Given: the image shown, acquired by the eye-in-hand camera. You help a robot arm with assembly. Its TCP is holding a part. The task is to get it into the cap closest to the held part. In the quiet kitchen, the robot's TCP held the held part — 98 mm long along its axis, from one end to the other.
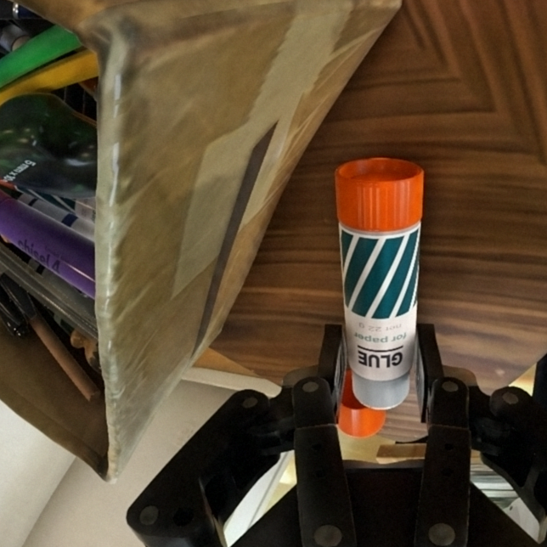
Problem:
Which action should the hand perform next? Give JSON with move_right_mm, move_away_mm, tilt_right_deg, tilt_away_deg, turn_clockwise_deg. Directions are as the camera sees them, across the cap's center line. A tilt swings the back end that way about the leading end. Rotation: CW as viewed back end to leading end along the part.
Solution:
{"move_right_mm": -10.3, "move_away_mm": 17.2, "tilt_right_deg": 1, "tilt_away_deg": -5, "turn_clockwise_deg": 0}
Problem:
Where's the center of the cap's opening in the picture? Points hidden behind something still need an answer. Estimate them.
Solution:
(358, 387)
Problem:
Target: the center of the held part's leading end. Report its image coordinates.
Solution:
(381, 392)
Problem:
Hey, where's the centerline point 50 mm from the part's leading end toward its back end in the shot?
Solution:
(379, 295)
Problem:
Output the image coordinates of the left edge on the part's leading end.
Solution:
(355, 393)
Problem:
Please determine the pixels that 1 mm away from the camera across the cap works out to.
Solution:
1.6
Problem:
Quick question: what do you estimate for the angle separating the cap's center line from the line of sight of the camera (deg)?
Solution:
40°
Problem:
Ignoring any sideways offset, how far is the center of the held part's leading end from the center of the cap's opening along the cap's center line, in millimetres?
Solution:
17 mm
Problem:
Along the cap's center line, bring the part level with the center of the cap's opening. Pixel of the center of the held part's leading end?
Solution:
(380, 415)
